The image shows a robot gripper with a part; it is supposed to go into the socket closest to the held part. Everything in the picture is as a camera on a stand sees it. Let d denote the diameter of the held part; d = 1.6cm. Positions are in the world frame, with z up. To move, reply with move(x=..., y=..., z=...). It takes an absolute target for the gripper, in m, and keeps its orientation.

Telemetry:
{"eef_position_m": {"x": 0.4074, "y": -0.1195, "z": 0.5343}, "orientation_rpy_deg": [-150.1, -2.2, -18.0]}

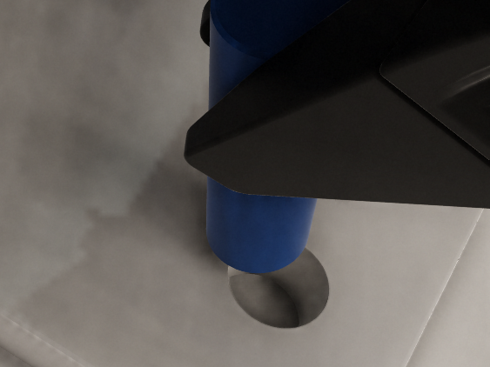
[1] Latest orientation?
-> [-150.1, -2.2, -18.0]
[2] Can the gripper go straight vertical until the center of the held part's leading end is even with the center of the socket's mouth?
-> move(x=0.4074, y=-0.1195, z=0.5280)
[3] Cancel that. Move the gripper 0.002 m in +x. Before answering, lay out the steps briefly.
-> Now at {"x": 0.4074, "y": -0.1195, "z": 0.5343}
Move by {"x": 0.0020, "y": 0.0000, "z": 0.0000}
x: 0.4074 + 0.0020 = 0.4094
y: -0.1195 + 0.0000 = -0.1195
z: 0.5343 + 0.0000 = 0.5343
Answer: move(x=0.4094, y=-0.1195, z=0.5343)
